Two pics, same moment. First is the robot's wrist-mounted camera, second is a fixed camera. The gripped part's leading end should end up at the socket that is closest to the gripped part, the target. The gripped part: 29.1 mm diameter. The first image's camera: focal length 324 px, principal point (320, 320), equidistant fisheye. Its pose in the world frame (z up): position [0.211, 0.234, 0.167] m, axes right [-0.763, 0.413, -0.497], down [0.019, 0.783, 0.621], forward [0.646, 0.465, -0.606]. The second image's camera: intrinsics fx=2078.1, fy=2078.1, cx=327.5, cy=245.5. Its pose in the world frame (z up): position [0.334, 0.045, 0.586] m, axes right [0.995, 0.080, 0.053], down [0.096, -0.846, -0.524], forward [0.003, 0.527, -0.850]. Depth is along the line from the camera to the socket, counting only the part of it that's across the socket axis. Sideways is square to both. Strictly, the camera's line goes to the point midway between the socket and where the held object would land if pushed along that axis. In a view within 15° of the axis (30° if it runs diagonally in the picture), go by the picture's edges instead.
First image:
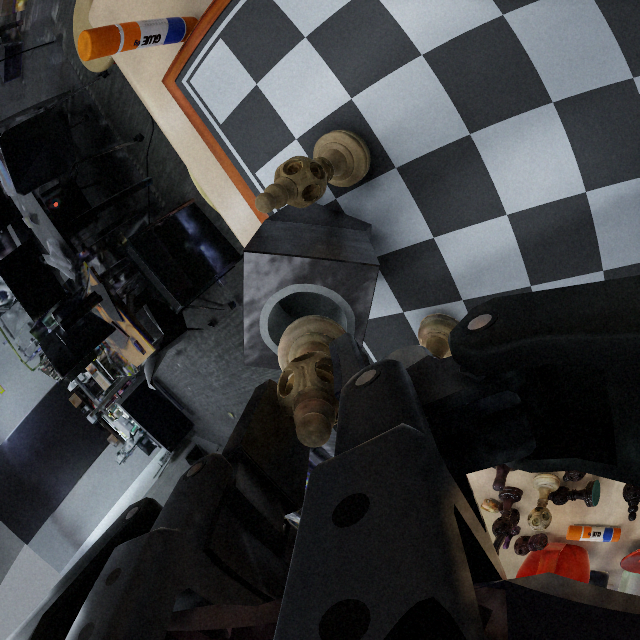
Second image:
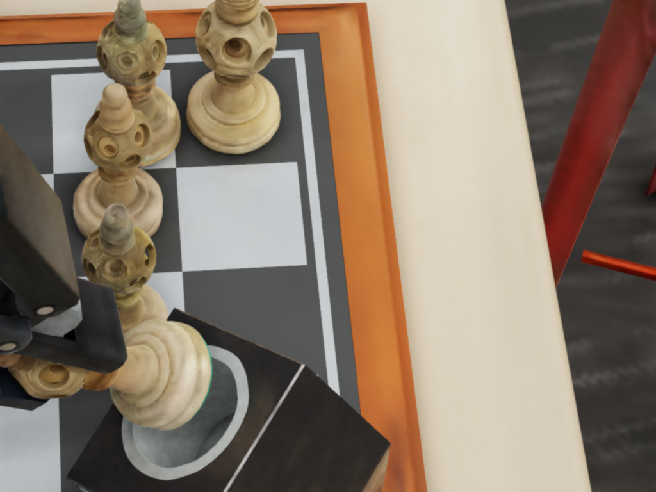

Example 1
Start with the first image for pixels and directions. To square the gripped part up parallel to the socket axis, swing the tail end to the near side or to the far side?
far side
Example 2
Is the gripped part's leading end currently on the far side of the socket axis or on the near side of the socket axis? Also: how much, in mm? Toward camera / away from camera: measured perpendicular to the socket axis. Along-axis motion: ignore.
far side, 6.1 mm
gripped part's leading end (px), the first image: (314, 349)
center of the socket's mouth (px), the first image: (307, 327)
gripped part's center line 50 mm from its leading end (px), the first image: (313, 403)
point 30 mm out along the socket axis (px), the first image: (302, 375)
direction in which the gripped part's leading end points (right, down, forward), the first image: [-0.01, -0.20, 0.98]
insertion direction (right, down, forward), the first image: [0.01, -0.52, 0.86]
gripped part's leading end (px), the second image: (173, 376)
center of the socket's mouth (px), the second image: (184, 410)
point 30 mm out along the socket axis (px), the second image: (121, 359)
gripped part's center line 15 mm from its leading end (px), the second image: (134, 368)
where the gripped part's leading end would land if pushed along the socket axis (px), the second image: (186, 387)
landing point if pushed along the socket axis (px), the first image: (315, 340)
